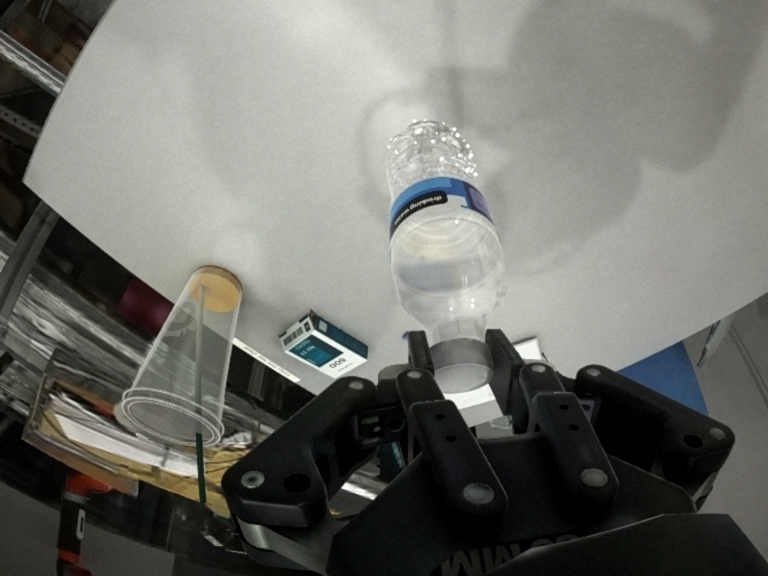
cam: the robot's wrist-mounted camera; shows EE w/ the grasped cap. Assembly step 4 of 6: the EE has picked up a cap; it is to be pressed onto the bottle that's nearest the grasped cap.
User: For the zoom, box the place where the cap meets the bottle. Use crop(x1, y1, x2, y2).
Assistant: crop(380, 290, 500, 410)
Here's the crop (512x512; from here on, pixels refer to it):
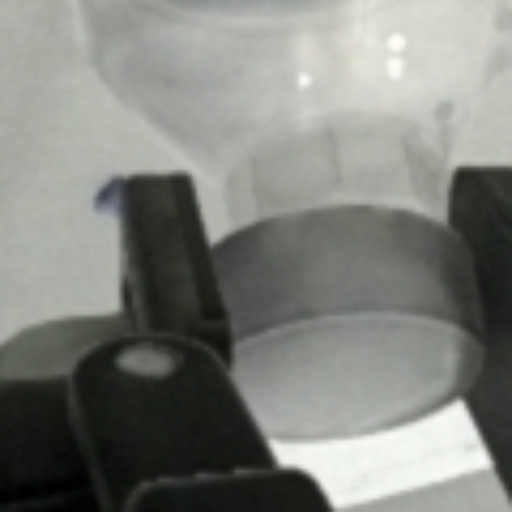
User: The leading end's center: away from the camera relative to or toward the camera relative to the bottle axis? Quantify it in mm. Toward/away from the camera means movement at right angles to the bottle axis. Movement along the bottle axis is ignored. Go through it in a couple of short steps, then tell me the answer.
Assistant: Leading end at (325, 277), bottle at (348, 252)
Gap along the axis ≈ 7.0 mm
Pushed straight on, it lands at (317, 221)
Its miss has a component of 35.5 px toward the camera
Scale that way ≈ 5.6 px/mm
Offset = 35.5 / 5.6 = 6.3 mm
So: Toward, 6.3 mm
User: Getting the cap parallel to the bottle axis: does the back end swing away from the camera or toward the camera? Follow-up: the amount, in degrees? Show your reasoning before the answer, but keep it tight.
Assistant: Leading end at (325, 277)
10 mm back along its center line: (336, 367)
If it were straight, that would be at (336, 362)
The difference has a component of 5.7 px away from the camera
At about 5.35 px/mm, that's 5.7 / 5.35 = 1.1 mm
Its back end leans asin(1.1 / 10) = 6° that way, so its leading end points toward the camera
So: Toward, 6 degrees
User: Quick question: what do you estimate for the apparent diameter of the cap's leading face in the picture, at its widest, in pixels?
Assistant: 297 px
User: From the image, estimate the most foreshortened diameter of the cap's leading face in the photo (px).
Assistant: 140 px
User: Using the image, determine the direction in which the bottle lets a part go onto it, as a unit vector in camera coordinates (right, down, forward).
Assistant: [0.00, -0.71, 0.70]
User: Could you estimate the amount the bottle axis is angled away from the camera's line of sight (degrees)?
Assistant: 55 degrees
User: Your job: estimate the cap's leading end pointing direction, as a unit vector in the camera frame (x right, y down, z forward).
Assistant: [-0.01, -0.78, 0.62]
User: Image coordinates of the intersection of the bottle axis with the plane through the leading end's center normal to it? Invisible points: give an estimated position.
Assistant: (356, 307)
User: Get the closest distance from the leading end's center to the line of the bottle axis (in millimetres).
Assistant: 6.9 mm
